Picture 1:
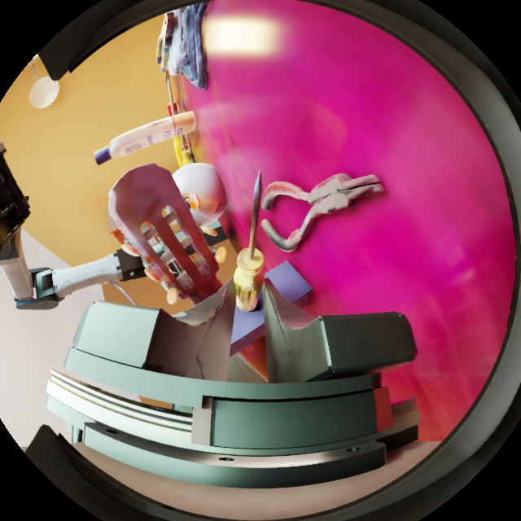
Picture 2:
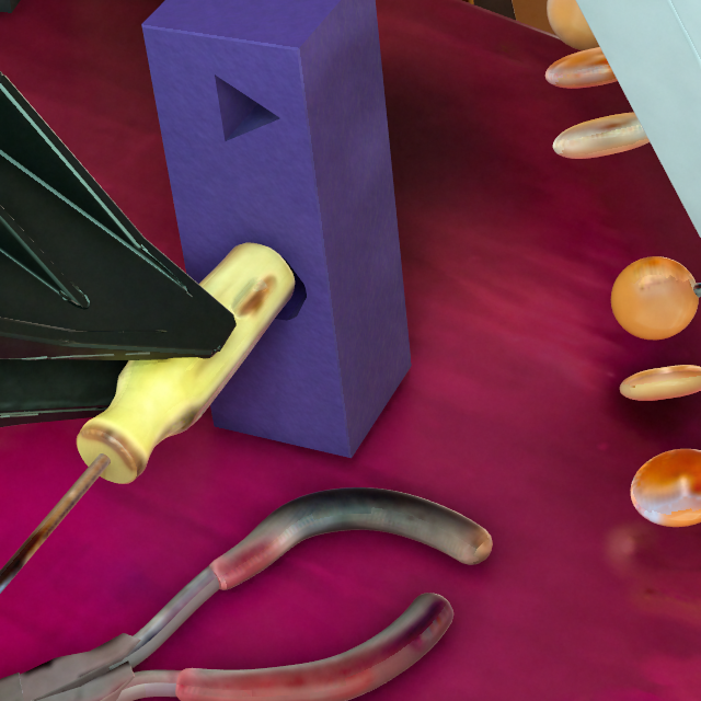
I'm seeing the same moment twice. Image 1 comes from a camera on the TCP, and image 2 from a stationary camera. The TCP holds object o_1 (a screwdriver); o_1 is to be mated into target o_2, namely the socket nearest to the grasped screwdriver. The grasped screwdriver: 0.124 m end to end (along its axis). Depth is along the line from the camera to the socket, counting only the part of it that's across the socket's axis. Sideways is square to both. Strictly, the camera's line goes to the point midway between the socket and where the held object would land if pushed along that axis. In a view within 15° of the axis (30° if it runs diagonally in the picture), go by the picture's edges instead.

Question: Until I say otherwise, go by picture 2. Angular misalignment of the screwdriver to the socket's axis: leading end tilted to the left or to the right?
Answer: Right
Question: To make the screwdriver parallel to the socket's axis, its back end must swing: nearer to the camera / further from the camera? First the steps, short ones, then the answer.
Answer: If it were straight, the screwdriver would be seen about 46° from end-on
It's seen about 51° from end-on
Its back end leans 51 - 46 = 5° further from the camera, so its leading end points nearer to the camera
Answer: Nearer
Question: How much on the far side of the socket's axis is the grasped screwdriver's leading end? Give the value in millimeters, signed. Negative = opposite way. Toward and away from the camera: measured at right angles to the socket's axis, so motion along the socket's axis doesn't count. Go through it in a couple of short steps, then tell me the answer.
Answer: Picture 2: leading end at [265, 269], socket at [266, 284]
Picture 1: leading end at [246, 302], socket at [253, 300]
Let g be the gap along the axis, d the offset away from picture 2's camera, and s the offset to the right in picture 2
s ≈ -2.2 mm
In picture 2 it looks -2.6 mm out along the axis: 0.72 g + 0.69 d = -2.6
In picture 1 it looks -5.6 mm across the axis (right is positive): 1.0 d + 0.07 s = -5.6
Solving: g = 1.6 mm, d = -5.4 mm
Answer: -5.4
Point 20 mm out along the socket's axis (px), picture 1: [252, 290]
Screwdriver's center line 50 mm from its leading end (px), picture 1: [249, 272]
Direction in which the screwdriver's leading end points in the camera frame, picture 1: [-0.09, 0.54, 0.83]
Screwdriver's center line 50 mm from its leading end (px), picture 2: [147, 408]
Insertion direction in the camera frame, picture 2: [0.41, -0.60, 0.69]
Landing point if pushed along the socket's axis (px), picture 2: [268, 265]
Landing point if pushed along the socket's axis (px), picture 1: [246, 303]
